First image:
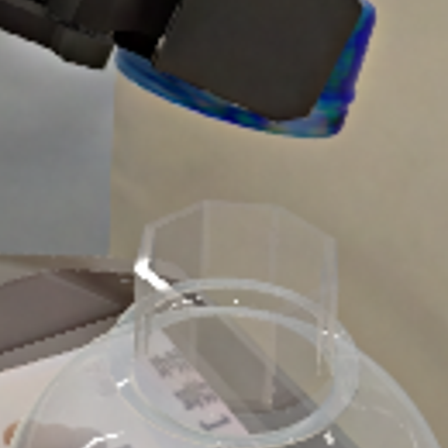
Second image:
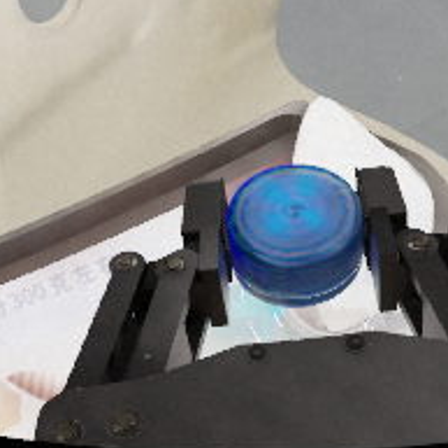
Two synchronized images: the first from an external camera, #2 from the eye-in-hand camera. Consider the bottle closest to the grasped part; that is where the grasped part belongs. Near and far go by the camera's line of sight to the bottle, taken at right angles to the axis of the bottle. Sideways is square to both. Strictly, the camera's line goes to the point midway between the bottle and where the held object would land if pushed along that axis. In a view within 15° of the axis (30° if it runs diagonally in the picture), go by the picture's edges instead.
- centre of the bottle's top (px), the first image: (237, 254)
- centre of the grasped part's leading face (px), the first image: (226, 94)
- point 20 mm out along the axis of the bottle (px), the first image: (244, 111)
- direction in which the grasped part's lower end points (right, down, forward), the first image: [-0.27, 0.94, 0.20]
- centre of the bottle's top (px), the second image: (348, 268)
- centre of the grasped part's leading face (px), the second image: (297, 254)
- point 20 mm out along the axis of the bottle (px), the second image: (371, 238)
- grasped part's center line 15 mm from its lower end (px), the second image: (294, 215)
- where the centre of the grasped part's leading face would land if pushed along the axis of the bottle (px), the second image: (285, 274)
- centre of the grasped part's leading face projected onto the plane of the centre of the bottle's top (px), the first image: (223, 183)
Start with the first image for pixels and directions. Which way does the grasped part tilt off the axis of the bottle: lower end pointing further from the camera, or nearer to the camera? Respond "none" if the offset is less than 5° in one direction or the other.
nearer
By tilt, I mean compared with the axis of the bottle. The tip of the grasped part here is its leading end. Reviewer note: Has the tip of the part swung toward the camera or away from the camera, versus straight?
The tip has swung 14° toward the camera.
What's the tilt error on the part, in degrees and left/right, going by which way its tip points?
14° left
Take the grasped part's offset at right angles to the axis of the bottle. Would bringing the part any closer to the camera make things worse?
No
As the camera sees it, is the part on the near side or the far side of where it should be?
the far side
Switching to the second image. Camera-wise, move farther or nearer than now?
Farther
